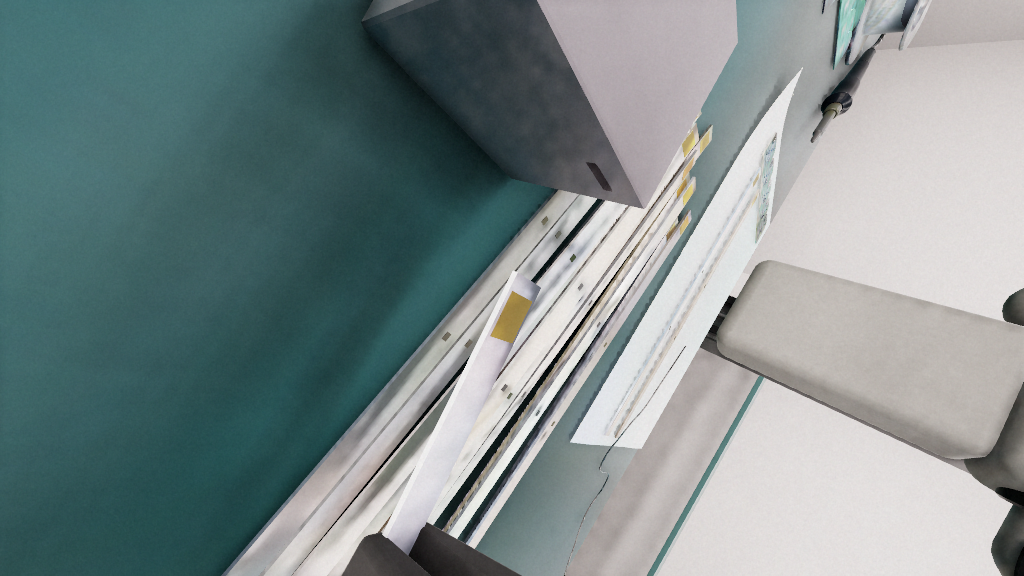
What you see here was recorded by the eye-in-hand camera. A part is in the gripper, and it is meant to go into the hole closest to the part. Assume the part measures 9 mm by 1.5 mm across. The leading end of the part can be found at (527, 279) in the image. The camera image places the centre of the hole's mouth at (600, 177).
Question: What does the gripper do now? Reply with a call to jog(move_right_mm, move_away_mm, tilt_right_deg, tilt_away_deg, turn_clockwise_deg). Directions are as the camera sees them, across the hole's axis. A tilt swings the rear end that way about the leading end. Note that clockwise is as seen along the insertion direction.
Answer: jog(2.8, 1.7, -3, 2, 0)
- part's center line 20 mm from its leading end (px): (482, 370)
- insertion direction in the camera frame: [0.49, -0.87, 0.00]
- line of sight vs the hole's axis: 66.8°
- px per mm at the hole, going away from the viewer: 2.1
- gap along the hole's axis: 25.4 mm
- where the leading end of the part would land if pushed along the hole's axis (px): (589, 168)
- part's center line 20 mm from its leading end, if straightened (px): (478, 367)
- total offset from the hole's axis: 3.3 mm
